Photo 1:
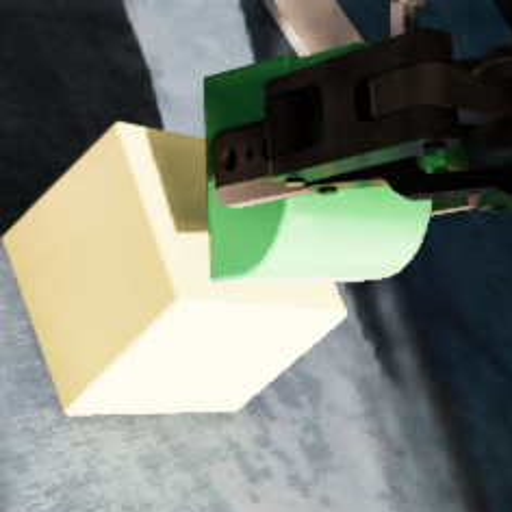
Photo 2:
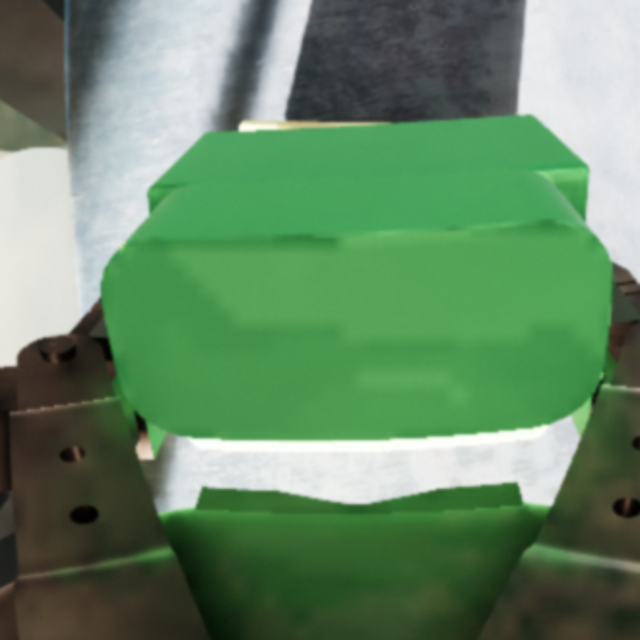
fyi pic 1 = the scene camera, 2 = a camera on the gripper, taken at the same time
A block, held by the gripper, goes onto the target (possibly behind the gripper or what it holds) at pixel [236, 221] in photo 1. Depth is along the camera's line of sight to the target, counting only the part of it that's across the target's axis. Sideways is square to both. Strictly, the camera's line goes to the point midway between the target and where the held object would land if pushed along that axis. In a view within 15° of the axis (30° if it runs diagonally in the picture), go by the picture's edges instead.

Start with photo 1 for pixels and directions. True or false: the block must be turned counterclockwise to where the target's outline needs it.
False

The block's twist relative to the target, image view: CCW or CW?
CCW

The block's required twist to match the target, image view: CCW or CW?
CW

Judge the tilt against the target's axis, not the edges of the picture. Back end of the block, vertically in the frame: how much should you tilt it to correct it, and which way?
22°, up

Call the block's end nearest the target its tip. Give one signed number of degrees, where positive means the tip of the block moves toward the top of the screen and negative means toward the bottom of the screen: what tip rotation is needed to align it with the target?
-22

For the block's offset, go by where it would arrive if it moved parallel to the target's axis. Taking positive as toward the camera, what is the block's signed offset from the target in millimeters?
+2.0 mm

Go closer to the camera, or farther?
Farther.

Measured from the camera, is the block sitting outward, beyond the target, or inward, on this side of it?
Inward

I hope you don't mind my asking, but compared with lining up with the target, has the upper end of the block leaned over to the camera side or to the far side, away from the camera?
Camera side

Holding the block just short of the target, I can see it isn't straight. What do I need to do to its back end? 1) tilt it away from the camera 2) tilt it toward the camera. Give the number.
1

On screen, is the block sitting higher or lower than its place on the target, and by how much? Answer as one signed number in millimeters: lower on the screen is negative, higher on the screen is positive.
-2.3 mm

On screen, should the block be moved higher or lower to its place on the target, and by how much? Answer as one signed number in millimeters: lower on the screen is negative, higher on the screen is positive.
+2.3 mm

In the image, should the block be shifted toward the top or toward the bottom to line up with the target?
Toward the top
